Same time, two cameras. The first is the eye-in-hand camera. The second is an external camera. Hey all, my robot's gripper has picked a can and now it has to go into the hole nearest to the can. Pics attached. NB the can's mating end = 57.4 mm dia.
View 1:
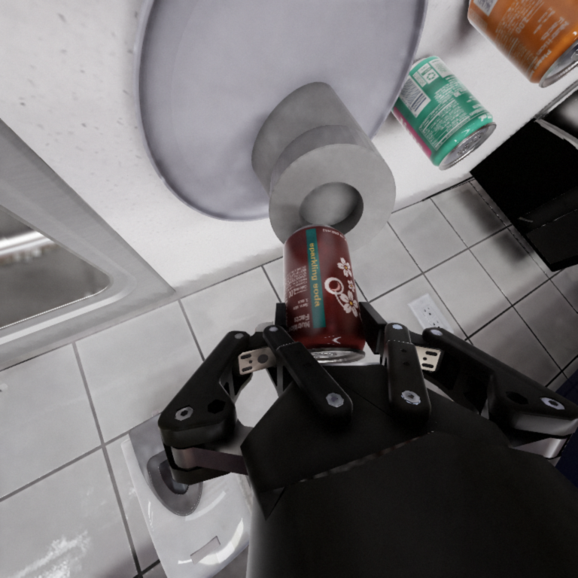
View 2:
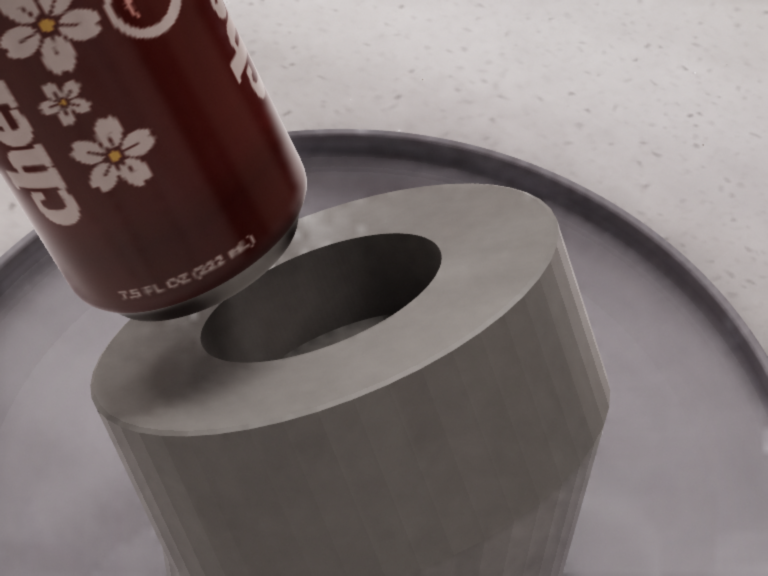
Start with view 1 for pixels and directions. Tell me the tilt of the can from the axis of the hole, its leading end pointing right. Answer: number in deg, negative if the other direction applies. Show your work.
Leading end at (314, 241)
50 mm back along its center line: (318, 290)
If it were straight, that would be at (320, 283)
The difference has a component of 3.1 px left
At about 1.27 px/mm, that's 3.1 / 1.27 = 2.4 mm
Its rear end leans asin(2.4 / 50) = 3° that way, so its leading end points right
Final answer: 3

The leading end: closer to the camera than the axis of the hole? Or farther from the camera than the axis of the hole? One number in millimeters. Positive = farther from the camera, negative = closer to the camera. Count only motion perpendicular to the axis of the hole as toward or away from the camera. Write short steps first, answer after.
View 1: leading end at (314, 241), hole at (330, 213)
View 2: leading end at (204, 255), hole at (320, 294)
Let g be the gap along the axis, d the offset away from view 1's camera, and s the offset to the right in view 1
s ≈ -19.0 mm
In view 1 it looks 19.2 mm out along the axis: 0.57 g + 0.82 d + 0.06 s = 19.2
In view 2 it looks 17.6 mm out along the axis: 0.93 g - 0.36 d - 0.08 s = 17.6
Solving: g = 21.2 mm, d = 10.1 mm
Final answer: 10.1

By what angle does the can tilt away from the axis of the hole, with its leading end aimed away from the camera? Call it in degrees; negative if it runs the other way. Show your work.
If it were straight, the can would be seen about 40° from end-on
It's seen about 51° from end-on
Its rear end leans 51 - 40 = 11° farther from the camera, so its leading end points closer to the camera
Final answer: -11
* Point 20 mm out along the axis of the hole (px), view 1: (333, 227)
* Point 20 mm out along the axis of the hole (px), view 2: (289, 218)
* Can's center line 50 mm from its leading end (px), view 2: (99, 66)
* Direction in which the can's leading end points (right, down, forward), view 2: [0.37, 0.76, 0.53]
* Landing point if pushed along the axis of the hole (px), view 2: (239, 336)
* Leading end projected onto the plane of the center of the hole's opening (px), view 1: (312, 227)
